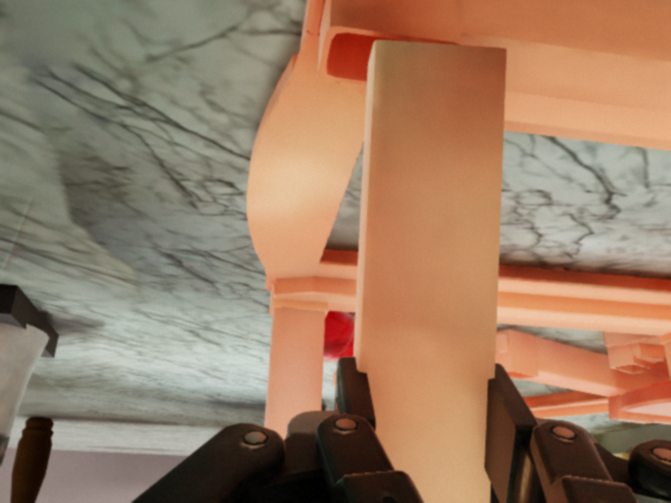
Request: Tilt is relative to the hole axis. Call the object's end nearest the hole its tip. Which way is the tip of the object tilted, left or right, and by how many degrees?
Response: Right, 3.9 degrees
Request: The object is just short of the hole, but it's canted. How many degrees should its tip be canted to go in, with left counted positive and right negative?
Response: +3.9°
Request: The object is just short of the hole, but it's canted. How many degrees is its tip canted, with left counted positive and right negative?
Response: -3.9°
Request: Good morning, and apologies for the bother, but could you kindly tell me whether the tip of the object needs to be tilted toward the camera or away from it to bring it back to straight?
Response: Away
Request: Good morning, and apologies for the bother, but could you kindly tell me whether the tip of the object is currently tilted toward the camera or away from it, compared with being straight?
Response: Toward
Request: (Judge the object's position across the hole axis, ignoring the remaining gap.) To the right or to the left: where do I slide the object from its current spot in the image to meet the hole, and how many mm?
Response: To the left, 13.6 mm
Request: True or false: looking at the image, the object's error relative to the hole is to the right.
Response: True
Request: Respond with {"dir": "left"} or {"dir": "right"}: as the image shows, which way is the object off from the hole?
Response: {"dir": "right"}
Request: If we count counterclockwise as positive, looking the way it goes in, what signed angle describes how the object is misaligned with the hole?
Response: 6.0°
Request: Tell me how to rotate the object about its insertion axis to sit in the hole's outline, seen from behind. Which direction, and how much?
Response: Clockwise, 6.0 degrees
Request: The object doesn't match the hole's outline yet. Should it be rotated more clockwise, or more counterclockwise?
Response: It should be rotated more clockwise.
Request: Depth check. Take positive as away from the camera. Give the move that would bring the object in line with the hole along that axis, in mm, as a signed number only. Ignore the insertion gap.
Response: +10.5
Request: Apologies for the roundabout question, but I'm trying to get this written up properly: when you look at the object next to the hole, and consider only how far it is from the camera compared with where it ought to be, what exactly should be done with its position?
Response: Move it farther from the camera
